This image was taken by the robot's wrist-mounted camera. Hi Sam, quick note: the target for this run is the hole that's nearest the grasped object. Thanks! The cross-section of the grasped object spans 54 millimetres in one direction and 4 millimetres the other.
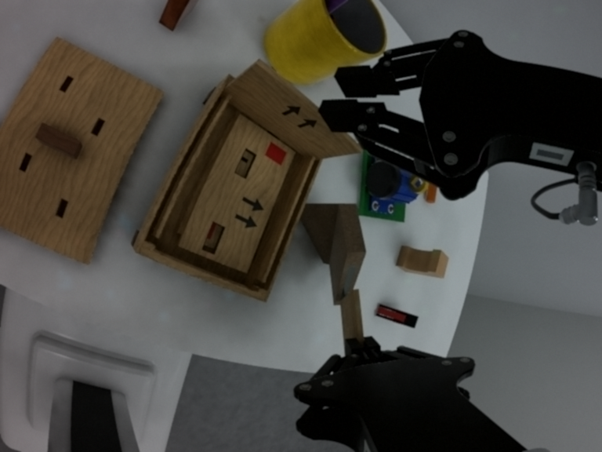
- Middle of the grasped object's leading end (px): (348, 295)
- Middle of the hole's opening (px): (347, 285)
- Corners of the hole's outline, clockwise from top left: (349, 267), (356, 267), (345, 299), (339, 299)
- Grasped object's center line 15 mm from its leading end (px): (350, 315)
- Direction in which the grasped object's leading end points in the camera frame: [-0.06, -0.92, 0.39]
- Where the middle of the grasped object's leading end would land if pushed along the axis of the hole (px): (346, 285)
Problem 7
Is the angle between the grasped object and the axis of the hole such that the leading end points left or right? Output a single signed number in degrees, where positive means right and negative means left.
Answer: +2
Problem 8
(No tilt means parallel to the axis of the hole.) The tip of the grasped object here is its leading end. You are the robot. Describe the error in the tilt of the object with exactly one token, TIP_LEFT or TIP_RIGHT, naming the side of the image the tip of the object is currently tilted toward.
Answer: TIP_RIGHT
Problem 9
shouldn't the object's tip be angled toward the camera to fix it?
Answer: no
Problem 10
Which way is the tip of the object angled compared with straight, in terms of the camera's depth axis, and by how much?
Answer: Toward the camera, 15°
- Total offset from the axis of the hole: 0.5 mm
